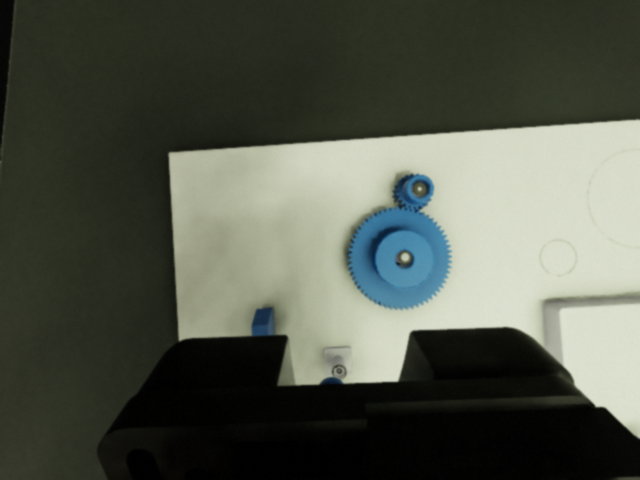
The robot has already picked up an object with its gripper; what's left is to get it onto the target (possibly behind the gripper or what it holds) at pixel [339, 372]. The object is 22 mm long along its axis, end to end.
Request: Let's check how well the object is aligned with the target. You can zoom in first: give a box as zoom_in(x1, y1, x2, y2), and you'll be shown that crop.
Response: zoom_in(270, 320, 370, 420)
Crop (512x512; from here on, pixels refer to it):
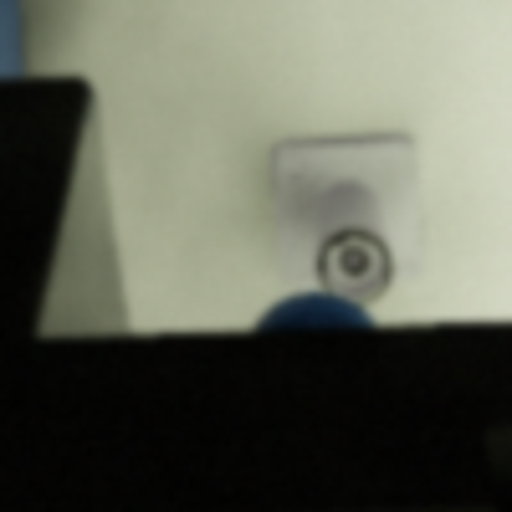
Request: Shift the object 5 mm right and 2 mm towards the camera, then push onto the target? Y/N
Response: No. Swing the object's back end 4.1 degrees towards the camera, pivoting on its leading end. Then make that move, and guide it straight on.
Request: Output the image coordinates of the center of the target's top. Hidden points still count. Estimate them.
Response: (355, 269)
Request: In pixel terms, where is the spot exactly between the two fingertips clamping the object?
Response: (312, 392)
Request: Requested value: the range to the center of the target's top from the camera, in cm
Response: 18.3 cm
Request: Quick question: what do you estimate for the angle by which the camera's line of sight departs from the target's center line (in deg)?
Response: 23.9
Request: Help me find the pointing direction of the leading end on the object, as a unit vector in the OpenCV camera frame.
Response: [-0.01, -0.05, 1.00]
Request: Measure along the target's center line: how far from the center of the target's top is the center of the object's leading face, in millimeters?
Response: 14 mm
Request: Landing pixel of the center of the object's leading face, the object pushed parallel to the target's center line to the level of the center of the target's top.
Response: (313, 294)
